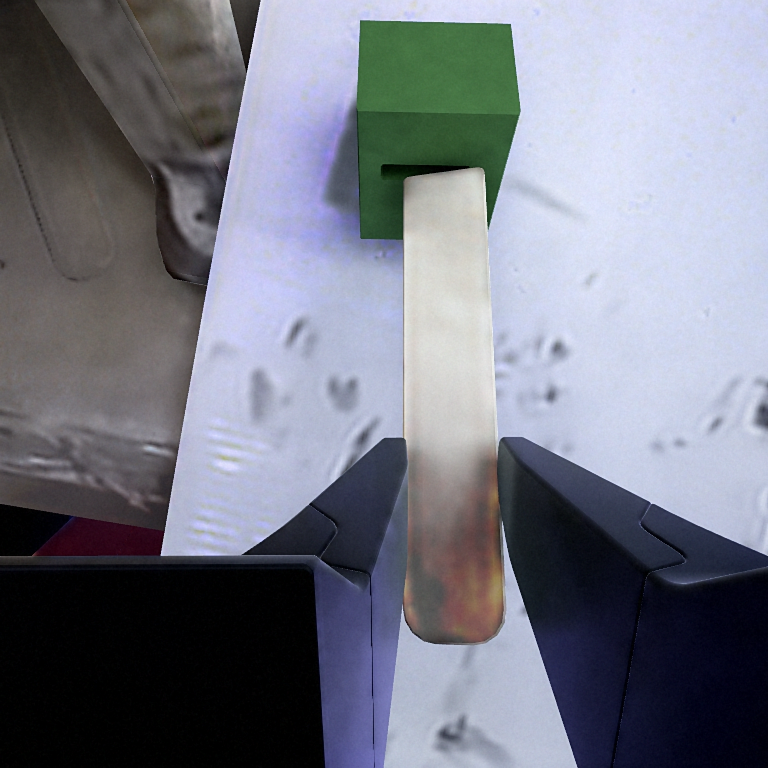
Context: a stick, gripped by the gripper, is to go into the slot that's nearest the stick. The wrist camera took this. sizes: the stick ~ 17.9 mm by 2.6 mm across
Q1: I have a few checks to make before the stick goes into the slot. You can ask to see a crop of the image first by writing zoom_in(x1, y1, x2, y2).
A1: zoom_in(240, 110, 650, 520)
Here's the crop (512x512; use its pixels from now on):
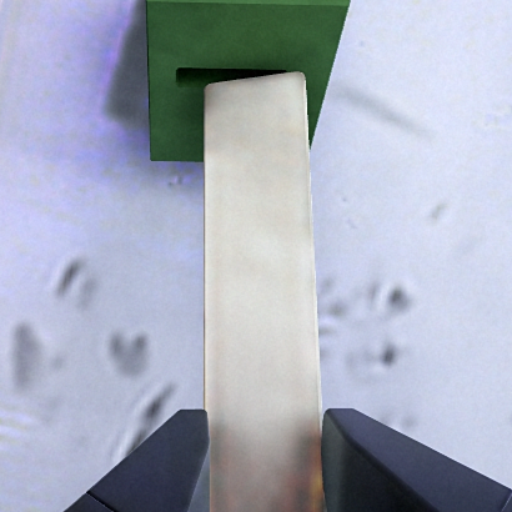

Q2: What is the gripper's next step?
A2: Swing the stick's back end 6 degrees nearer to the camera, pivoting on its leading end. Roll it 14 degrees clockwise, as seen from its back end. Shift the stick 4.1 mm to the left and 2.0 mm further from the camera. Then guide it straight in.

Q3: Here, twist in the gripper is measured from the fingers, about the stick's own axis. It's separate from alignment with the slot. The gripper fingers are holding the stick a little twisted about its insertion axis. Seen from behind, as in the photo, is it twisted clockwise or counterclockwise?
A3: Counterclockwise
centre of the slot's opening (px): (231, 78)
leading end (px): (254, 80)
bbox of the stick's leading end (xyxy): [203, 68, 305, 91]
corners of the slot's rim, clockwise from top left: (175, 67), (288, 69), (284, 89), (175, 86)
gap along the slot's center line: 2.7 mm
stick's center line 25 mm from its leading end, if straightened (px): (258, 197)
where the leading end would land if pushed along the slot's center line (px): (253, 68)
